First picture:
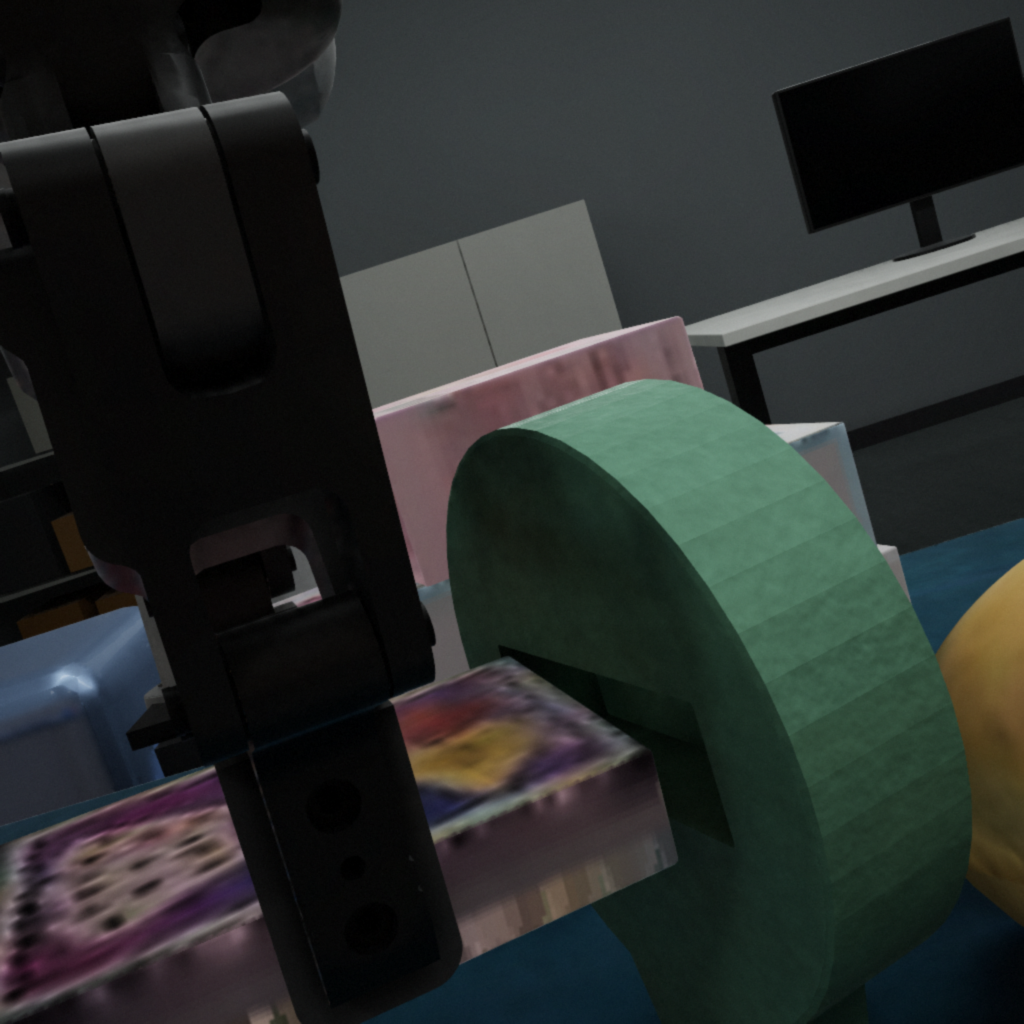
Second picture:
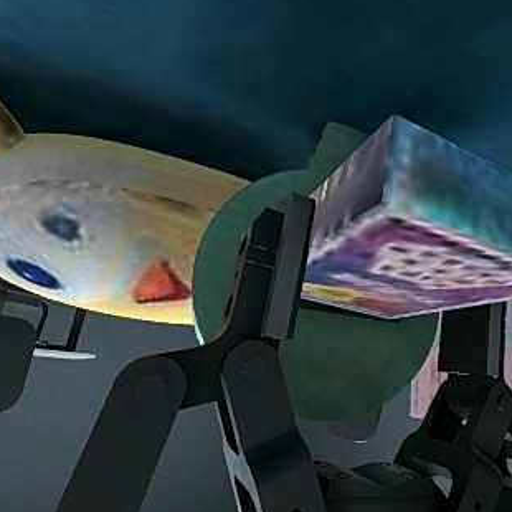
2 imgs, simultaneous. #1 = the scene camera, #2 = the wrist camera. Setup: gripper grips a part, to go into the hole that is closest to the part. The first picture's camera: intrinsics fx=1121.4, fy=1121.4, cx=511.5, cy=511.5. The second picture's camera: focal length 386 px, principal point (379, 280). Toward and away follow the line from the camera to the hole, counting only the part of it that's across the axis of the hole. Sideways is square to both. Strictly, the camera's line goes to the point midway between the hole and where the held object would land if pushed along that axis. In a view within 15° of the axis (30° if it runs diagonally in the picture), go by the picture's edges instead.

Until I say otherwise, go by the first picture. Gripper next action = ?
Tilt the part's rear end 5° toward the bottom of the picture and 4° nearer to the camera, pivoting on its leading end. Roll it 3° anticlockwise, as seen from its rear end. Shift the part 2.5 mm further from the camera. Then slide it straight in.
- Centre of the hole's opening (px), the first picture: (598, 731)
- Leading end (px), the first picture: (586, 741)
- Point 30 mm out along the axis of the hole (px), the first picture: (446, 809)
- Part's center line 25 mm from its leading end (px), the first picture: (449, 797)
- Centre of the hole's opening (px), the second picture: (333, 285)
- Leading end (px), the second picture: (330, 284)
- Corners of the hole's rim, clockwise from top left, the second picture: (257, 243), (403, 274), (400, 323), (248, 300)
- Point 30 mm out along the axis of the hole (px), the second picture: (361, 267)
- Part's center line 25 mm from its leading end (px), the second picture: (359, 272)
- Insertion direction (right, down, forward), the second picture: [-0.43, 0.23, 0.87]
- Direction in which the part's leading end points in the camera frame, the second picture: [-0.52, 0.17, 0.84]
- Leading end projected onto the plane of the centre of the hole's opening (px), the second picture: (328, 286)
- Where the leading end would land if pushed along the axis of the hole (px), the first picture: (605, 731)

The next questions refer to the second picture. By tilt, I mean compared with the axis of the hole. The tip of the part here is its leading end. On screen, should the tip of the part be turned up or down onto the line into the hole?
down

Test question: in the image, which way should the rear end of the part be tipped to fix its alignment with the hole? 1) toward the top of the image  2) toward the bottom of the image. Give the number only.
1
